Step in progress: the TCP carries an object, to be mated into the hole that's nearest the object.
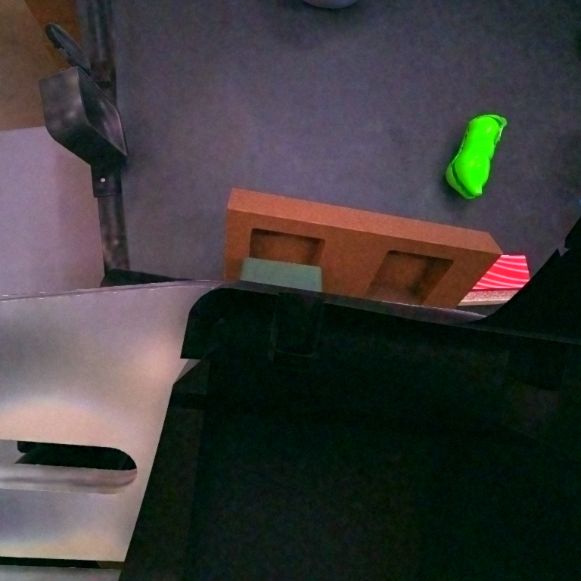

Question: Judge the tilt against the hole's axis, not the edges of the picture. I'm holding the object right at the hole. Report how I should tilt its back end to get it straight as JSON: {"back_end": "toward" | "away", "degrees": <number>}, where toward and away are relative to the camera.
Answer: {"back_end": "toward", "degrees": 6}

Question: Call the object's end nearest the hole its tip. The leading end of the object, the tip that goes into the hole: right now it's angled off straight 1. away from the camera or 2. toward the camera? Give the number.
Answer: 2

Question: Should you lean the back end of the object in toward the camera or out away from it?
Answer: toward

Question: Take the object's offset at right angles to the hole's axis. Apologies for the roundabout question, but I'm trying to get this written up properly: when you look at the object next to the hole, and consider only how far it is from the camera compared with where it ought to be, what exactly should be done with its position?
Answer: Move it closer to the camera

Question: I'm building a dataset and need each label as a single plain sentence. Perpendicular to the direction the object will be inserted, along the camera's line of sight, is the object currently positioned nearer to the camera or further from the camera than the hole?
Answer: It is positioned further from the camera.

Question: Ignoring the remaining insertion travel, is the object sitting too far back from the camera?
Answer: Yes.

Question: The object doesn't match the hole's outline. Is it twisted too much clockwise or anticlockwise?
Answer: anticlockwise

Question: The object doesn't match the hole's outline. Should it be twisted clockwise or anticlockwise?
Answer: clockwise

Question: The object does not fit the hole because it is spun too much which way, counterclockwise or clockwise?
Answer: counterclockwise

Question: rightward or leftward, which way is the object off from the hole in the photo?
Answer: leftward
